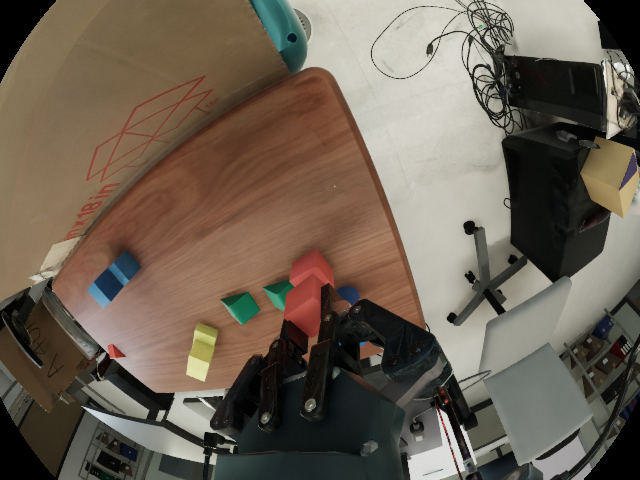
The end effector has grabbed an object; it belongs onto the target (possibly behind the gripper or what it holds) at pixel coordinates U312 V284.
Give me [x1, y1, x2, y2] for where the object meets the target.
[260, 230, 380, 350]
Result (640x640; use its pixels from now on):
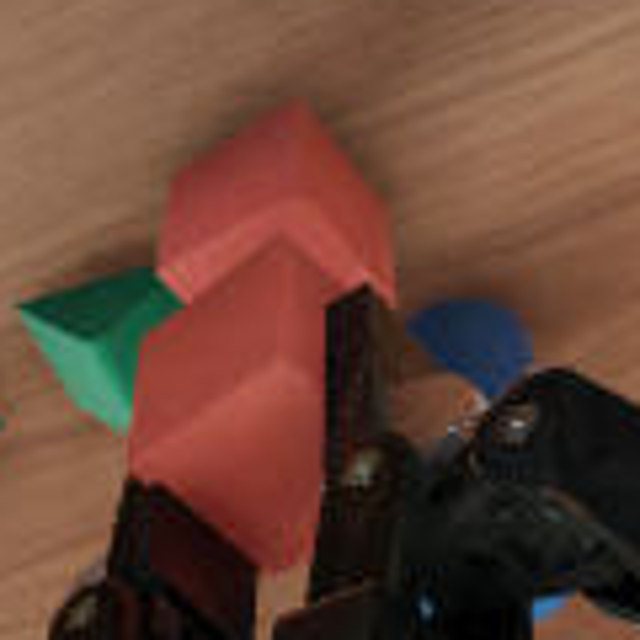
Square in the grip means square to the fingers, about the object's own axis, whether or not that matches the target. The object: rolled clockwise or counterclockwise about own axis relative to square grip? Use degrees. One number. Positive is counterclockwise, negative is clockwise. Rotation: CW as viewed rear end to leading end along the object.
5
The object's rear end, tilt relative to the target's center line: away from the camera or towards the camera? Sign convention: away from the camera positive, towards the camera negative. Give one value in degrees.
-3
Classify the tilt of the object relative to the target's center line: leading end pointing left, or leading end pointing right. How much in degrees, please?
Left, 2 degrees
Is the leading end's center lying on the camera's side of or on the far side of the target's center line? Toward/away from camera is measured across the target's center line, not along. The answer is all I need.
Camera's side
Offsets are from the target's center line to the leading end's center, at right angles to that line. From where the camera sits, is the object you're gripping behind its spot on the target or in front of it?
In front
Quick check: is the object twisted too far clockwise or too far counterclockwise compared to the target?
counterclockwise
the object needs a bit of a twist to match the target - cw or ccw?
cw
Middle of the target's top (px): (277, 292)
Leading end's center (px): (277, 343)
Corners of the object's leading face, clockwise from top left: (137, 336), (282, 226), (414, 347), (272, 446)
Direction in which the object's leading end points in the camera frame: [-0.05, -0.42, 0.91]
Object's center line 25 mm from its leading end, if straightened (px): (275, 463)
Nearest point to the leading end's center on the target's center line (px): (276, 382)
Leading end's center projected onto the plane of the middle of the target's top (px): (278, 254)
